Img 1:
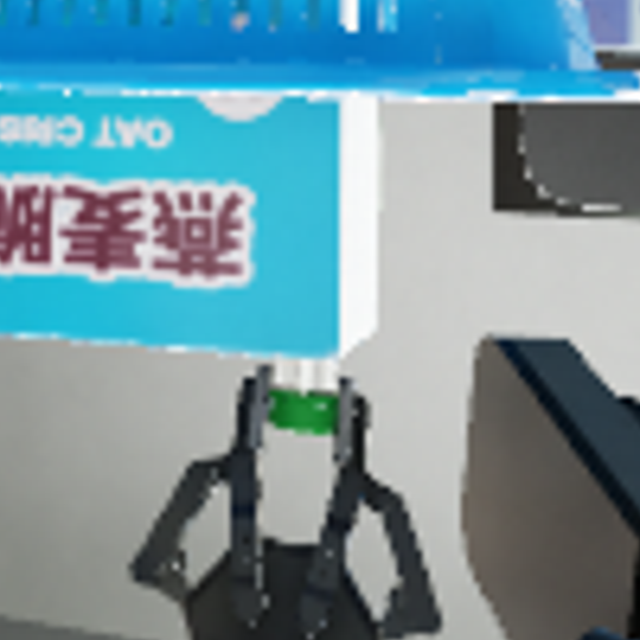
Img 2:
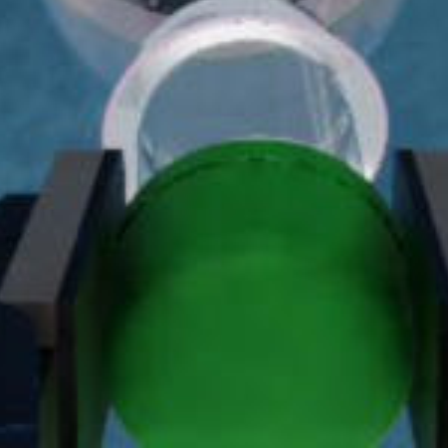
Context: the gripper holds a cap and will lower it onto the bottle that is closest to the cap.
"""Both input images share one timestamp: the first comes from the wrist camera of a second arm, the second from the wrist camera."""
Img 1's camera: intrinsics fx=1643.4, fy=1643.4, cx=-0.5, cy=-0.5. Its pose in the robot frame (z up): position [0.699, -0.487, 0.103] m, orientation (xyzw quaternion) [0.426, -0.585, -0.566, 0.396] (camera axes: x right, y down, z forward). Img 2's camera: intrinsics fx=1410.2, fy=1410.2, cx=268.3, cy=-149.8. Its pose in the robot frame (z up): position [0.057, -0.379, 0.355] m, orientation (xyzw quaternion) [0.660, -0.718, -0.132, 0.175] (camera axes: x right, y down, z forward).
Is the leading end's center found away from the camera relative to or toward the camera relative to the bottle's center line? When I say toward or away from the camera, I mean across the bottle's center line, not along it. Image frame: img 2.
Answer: away
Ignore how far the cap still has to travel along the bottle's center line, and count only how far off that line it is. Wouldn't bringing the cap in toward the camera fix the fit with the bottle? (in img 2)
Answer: Yes
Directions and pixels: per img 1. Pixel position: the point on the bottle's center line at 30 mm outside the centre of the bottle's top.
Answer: [304, 455]
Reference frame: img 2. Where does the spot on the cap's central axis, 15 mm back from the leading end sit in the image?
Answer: [257, 362]
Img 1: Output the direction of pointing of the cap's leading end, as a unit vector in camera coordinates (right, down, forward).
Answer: [0.11, -0.99, 0.11]
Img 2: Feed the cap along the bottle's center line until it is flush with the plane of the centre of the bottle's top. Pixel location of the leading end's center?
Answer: [256, 251]
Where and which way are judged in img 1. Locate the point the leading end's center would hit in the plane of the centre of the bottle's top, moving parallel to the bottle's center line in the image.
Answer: [305, 386]
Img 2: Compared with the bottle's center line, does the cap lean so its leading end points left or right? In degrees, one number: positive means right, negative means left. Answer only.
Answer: +3
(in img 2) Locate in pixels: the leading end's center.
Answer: [257, 264]
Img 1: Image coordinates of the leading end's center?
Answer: [305, 391]
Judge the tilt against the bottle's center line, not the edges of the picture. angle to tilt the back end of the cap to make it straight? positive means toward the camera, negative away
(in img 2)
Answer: -5°
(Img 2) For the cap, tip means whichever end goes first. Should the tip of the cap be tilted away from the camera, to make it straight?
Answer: No
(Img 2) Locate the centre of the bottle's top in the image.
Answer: [256, 233]
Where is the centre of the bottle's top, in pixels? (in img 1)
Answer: [305, 387]
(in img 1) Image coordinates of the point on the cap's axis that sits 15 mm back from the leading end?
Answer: [302, 425]
